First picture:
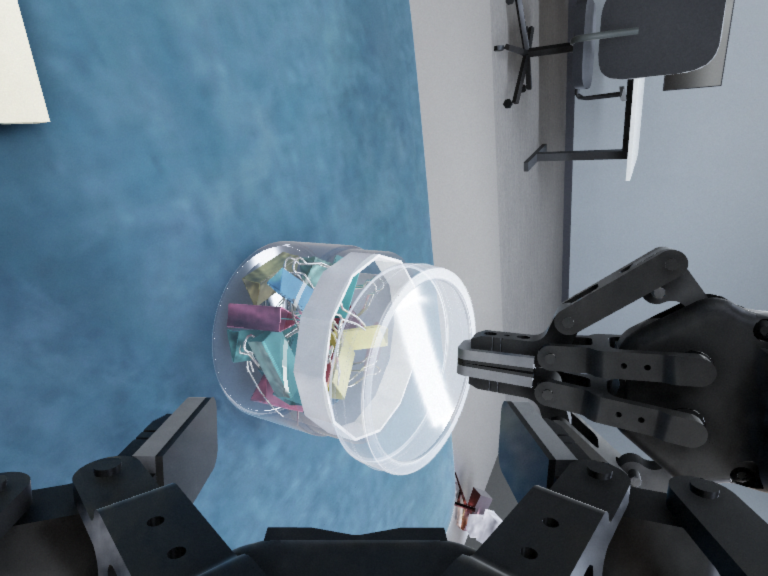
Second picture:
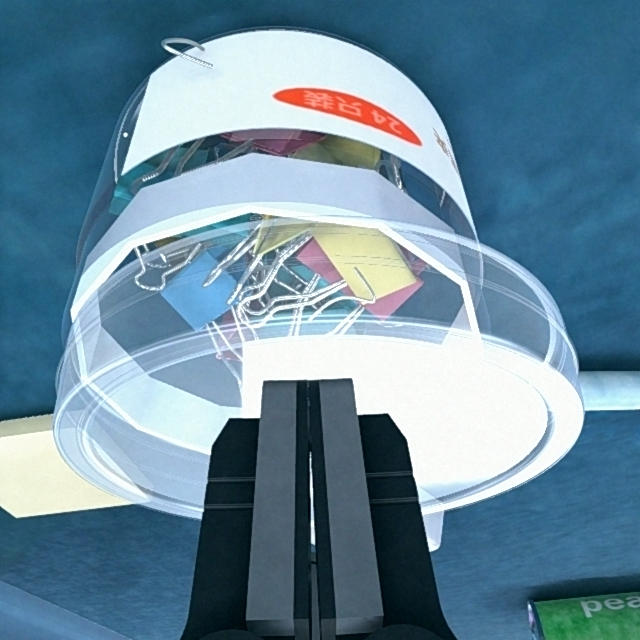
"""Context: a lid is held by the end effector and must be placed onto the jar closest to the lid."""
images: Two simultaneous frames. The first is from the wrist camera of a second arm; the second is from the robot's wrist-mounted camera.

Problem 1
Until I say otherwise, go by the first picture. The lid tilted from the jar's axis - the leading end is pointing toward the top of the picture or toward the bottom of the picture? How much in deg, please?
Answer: Up, 2.6°
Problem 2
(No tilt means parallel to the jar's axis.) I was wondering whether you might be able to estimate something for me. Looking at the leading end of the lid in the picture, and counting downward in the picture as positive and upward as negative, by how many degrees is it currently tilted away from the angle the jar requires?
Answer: -2.6°
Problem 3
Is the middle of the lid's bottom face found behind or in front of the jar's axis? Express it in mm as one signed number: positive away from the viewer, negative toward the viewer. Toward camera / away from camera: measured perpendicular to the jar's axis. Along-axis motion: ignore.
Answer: 9
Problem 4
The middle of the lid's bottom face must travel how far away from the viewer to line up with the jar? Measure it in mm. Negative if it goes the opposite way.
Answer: -9
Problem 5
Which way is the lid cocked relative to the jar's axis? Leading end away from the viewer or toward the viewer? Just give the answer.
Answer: Away
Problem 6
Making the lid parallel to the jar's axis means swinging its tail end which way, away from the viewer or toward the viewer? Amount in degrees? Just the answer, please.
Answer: Away, 7.0°
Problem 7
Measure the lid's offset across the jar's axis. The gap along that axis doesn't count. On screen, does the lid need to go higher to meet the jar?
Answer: Yes
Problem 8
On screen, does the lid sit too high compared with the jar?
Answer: No
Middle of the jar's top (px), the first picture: (379, 346)
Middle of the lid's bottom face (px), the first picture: (397, 362)
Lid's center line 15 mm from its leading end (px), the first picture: (422, 368)
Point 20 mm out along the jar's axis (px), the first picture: (415, 353)
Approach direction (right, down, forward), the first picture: [-0.87, -0.10, 0.49]
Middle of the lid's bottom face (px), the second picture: (317, 375)
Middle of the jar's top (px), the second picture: (280, 365)
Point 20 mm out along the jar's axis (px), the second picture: (279, 442)
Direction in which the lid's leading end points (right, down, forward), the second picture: [-0.03, -0.83, 0.55]
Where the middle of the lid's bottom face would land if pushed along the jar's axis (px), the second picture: (316, 348)
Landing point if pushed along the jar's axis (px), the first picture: (385, 359)
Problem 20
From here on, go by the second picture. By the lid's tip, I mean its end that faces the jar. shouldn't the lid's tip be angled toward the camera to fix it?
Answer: no
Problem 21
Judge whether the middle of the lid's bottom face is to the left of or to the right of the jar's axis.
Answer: Right
